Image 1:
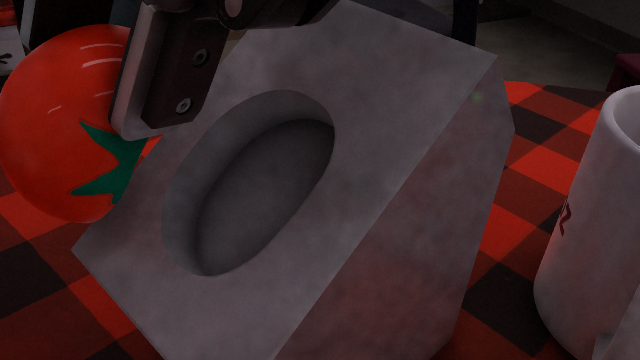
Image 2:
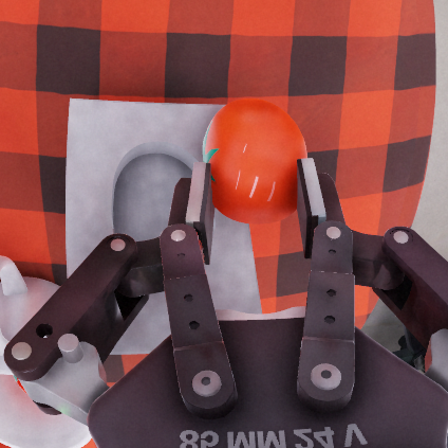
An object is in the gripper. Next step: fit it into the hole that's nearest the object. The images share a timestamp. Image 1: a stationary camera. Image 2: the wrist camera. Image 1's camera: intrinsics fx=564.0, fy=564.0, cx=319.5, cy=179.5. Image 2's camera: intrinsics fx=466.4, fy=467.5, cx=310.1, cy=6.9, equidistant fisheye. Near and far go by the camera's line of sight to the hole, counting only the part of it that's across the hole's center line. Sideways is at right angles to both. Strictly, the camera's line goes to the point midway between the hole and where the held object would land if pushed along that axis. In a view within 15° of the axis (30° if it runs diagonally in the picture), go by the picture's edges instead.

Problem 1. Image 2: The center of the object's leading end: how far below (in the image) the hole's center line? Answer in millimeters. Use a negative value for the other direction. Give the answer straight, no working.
-19.3

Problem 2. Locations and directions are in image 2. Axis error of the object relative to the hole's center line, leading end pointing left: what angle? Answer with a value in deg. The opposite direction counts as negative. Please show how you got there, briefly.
Leading end at (253, 166)
20 mm back along its center line: (261, 135)
If it were straight, that would be at (265, 151)
The difference has a component of 4.5 px left
At about 2.44 px/mm, that's 4.5 / 2.44 = 1.8 mm
Its rear end leans asin(1.8 / 20) = 5° that way, so its leading end points right
Final answer: -5

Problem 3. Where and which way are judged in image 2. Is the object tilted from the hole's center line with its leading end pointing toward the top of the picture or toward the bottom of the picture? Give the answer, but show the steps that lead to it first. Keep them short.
Leading end at (253, 166)
20 mm back along its center line: (261, 135)
If it were straight, that would be at (265, 151)
The difference has a component of 16.7 px toward the top of the picture
At about 2.31 px/mm, that's 16.7 / 2.31 = 7.2 mm
Its rear end leans asin(7.2 / 20) = 21° that way, so its leading end points toward the bottom of the picture
Final answer: down
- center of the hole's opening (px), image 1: (241, 176)
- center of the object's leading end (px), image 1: (103, 125)
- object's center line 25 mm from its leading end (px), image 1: (19, 110)
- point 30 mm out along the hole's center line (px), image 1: (179, 125)
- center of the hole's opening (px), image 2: (163, 206)
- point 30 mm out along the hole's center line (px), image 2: (168, 191)
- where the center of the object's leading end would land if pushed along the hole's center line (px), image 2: (243, 178)
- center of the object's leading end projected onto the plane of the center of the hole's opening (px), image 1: (145, 155)

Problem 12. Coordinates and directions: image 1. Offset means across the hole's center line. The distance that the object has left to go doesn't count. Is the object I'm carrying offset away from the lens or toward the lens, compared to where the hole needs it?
It's offset away from the lens.

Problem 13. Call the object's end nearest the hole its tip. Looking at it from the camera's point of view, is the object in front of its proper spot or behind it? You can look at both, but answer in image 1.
behind
